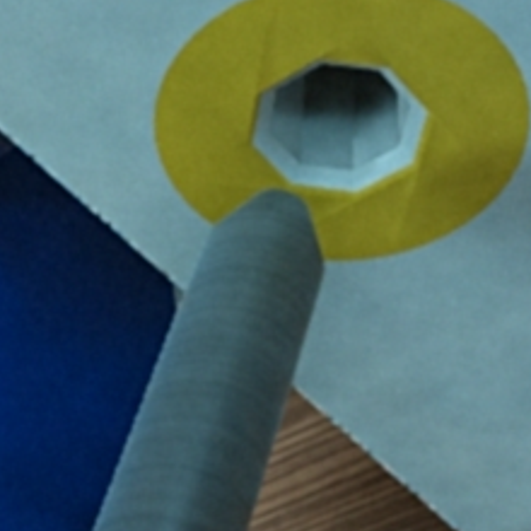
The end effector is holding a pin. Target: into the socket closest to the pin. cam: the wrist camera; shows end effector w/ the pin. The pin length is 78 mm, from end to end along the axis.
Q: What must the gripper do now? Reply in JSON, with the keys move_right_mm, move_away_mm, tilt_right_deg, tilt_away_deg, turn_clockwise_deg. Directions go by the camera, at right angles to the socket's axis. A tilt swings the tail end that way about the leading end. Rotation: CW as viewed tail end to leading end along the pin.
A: {"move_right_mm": 3.7, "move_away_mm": 0.9, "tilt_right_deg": 11, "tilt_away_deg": 3, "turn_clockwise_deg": 0}
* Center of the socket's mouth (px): (337, 133)
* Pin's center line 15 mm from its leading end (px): (225, 372)
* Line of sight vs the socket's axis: 41°
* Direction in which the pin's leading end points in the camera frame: [0.30, -0.72, 0.63]
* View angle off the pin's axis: 42°
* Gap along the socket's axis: 8.7 mm
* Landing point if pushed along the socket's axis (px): (284, 122)
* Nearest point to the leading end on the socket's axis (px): (336, 221)
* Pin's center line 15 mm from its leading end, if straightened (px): (271, 386)
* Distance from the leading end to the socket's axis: 3.8 mm
